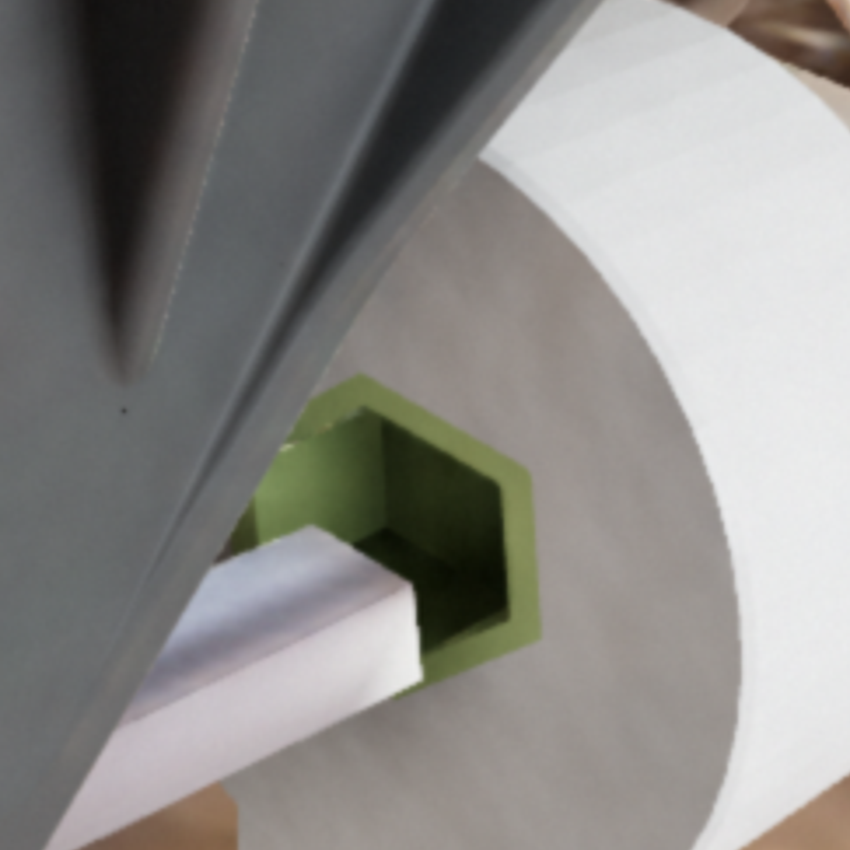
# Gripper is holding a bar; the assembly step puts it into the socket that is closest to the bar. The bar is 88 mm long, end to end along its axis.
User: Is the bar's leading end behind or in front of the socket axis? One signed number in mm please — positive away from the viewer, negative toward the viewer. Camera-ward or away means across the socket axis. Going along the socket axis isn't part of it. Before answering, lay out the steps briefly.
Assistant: Leading end at [334, 613], socket at [377, 540]
Gap along the axis ≈ 2.8 mm
Pushed straight in, it lands at [370, 594]
Its miss has a component of 31.6 px away from the viewer
Scale that way ≈ 12.66 px/mm
Offset = 31.6 / 12.66 = 2.5 mm
Answer: +2.5
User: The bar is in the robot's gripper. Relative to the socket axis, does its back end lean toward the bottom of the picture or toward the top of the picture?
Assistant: Up
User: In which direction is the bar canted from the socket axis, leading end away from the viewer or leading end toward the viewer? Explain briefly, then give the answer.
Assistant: Leading end at [334, 613]
10 mm back along its center line: [198, 674]
If it were straight, that would be at [196, 685]
The difference has a component of 6.7 px toward the viewer
At about 12.36 px/mm, that's 6.7 / 12.36 = 0.5 mm
Its back end leans asin(0.5 / 10) = 3° that way, so its leading end points away from the viewer
Answer: Away
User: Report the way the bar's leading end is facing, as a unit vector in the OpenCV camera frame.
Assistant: [0.58, -0.34, 0.74]
